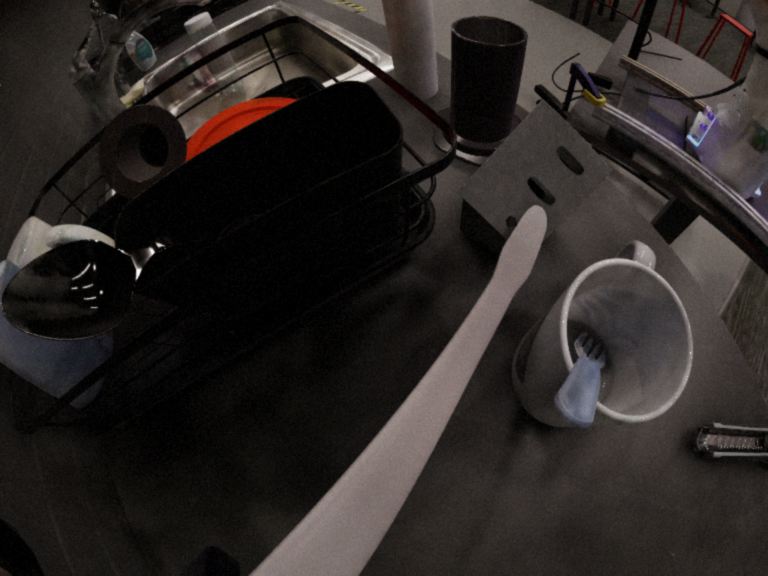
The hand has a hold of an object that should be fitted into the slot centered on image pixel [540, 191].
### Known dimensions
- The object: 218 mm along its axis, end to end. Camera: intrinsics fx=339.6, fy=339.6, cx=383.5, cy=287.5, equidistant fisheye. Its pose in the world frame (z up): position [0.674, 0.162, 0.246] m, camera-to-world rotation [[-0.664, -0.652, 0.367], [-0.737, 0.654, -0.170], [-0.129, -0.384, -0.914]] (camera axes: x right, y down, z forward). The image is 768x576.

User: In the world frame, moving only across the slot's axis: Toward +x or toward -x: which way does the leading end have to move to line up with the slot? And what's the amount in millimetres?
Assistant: +x, 4.3 mm

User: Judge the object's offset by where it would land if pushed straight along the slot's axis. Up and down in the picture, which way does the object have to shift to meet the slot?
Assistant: Up

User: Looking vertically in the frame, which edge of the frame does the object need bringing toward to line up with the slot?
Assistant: The top edge

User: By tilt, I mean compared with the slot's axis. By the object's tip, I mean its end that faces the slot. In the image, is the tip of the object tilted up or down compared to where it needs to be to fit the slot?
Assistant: up

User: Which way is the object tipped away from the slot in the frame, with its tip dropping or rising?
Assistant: rising

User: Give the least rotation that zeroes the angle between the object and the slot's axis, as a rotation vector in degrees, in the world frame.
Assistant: [19, -1, 10]

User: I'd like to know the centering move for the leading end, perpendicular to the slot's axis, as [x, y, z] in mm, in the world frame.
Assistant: [4.3, -5.0, 6.3]

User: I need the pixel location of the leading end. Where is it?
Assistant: (541, 209)

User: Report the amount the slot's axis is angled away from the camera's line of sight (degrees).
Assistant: 9°

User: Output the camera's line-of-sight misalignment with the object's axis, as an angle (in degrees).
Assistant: 21°

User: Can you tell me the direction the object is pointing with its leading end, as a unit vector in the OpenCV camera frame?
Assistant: [0.54, -0.51, 0.67]

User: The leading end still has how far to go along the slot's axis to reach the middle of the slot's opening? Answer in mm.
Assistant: Can't tell exactly from nearly end-on: roughly 0 to 11 mm. A look from the side would settle it.

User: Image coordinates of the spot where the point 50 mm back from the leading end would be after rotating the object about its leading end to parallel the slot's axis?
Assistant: (559, 225)

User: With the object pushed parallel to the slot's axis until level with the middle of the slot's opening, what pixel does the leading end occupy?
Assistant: (539, 207)
